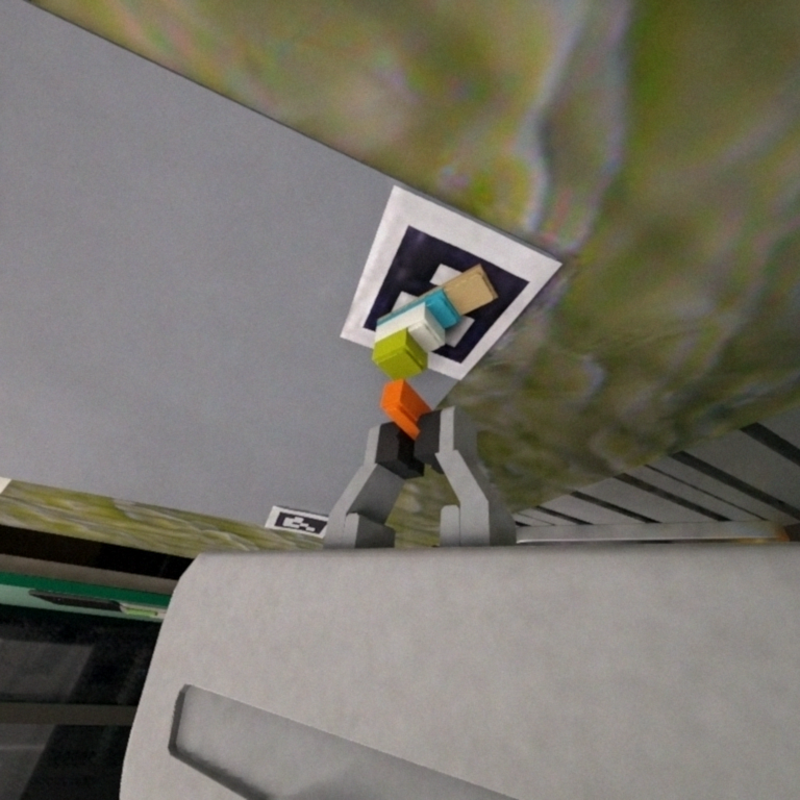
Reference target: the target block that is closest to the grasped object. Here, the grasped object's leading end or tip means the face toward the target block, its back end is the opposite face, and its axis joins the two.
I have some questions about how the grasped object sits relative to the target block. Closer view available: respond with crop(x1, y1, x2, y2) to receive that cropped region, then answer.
crop(360, 320, 490, 450)
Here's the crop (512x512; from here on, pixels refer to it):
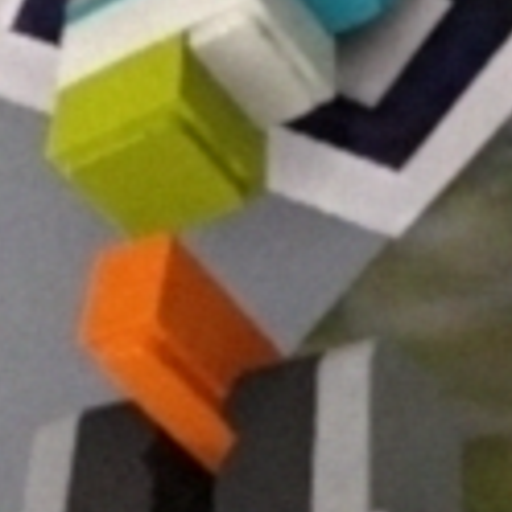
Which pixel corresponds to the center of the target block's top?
(156, 189)
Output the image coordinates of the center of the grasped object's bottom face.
(228, 341)
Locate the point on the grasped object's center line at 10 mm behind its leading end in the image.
(215, 430)
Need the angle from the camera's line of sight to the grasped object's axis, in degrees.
55
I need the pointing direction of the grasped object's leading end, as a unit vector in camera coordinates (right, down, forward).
[0.15, -0.80, 0.59]
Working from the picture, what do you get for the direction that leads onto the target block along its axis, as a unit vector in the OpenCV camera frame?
[0.06, -0.79, 0.61]
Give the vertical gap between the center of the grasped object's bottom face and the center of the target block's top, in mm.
15.1
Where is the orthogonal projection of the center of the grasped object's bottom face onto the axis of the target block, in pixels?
(145, 309)
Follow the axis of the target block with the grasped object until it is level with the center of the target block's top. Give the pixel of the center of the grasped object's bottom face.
(233, 221)
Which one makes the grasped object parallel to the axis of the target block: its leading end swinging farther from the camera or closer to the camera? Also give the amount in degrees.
1 degree farther
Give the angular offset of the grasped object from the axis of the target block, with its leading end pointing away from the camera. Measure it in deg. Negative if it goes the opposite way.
-1
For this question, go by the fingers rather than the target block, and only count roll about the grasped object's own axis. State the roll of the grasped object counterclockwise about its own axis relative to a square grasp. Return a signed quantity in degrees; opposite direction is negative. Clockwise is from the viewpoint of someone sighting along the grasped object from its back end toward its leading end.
0
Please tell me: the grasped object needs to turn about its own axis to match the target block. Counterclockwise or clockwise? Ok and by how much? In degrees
2 degrees counterclockwise
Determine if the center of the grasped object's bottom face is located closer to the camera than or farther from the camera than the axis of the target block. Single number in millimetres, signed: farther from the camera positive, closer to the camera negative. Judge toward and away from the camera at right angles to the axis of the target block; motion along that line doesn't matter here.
4.1
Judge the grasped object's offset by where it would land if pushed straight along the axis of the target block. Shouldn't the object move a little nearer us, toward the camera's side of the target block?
Yes
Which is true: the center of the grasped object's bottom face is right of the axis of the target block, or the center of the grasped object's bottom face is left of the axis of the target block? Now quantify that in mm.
7.9 mm right
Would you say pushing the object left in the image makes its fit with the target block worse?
No
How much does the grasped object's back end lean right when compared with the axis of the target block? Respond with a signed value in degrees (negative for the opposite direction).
-5
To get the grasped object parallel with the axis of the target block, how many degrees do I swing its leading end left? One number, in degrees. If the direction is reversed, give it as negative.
5
